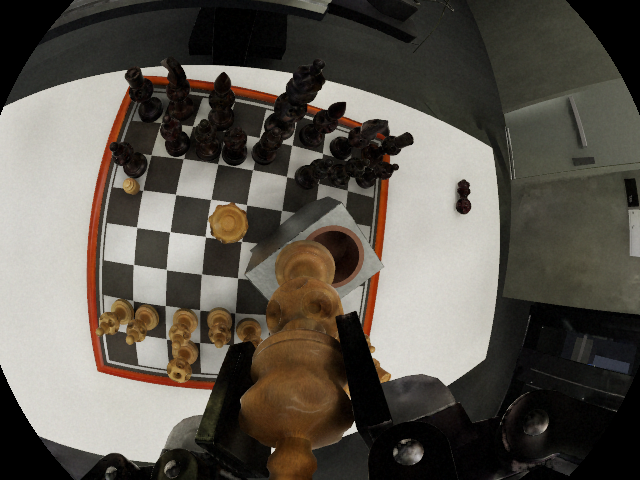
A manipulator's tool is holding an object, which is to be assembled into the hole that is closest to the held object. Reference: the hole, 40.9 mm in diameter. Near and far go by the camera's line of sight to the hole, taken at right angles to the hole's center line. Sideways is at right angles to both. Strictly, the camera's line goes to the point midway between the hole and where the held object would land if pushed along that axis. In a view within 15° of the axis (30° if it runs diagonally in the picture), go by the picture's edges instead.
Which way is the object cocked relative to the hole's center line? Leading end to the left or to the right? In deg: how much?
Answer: Right, 4.5°
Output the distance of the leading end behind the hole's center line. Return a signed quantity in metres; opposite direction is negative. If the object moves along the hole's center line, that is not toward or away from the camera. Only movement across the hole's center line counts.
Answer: -0.0123
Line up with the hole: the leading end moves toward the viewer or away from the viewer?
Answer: Away
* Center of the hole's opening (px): (332, 258)
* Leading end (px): (304, 267)
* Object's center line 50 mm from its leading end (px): (305, 313)
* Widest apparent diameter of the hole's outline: 56 px
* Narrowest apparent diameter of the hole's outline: 52 px
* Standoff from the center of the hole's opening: 0.0270 m
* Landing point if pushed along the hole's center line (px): (301, 253)
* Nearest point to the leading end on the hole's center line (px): (340, 272)
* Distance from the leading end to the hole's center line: 0.0225 m
